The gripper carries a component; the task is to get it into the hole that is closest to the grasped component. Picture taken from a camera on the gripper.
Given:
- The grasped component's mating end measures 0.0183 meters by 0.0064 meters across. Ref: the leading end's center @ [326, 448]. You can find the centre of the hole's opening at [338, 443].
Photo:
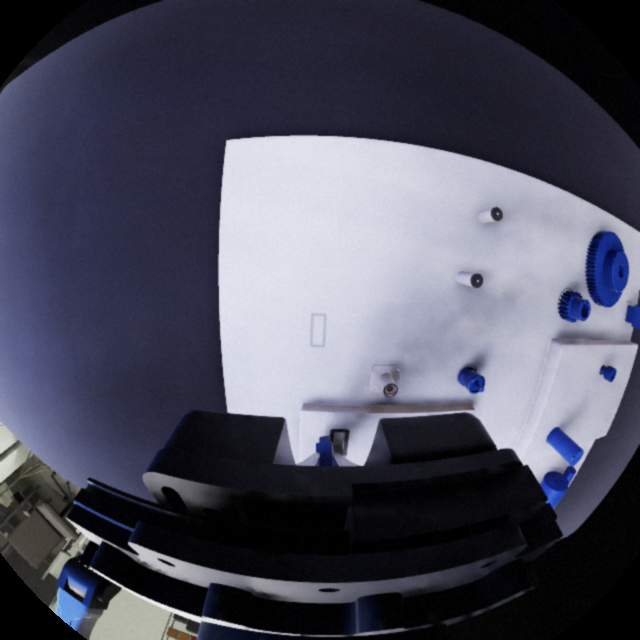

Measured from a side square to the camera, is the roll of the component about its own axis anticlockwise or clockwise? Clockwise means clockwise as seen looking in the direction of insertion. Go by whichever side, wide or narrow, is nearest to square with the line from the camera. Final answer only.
anticlockwise
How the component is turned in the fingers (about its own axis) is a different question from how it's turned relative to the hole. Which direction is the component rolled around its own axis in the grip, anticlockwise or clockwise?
anticlockwise
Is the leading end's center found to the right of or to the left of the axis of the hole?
left
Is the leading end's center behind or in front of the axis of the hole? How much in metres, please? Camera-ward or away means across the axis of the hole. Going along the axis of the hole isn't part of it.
in front, 0.0005 m
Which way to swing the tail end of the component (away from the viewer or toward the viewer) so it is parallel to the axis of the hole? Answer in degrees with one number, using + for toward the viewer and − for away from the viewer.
-7.9
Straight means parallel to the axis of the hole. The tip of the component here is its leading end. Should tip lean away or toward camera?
toward
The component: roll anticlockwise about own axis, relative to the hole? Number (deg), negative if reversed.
12.2
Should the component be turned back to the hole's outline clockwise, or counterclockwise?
clockwise
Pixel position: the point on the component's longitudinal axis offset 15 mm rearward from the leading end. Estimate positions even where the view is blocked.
[326, 461]
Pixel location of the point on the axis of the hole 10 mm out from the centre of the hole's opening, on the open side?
[339, 453]
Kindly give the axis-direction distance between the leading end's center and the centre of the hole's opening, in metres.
0.0047 m
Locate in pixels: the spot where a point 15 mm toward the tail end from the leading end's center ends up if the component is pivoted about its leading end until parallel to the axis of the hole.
[326, 464]
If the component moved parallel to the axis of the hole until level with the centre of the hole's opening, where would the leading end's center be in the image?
[326, 443]
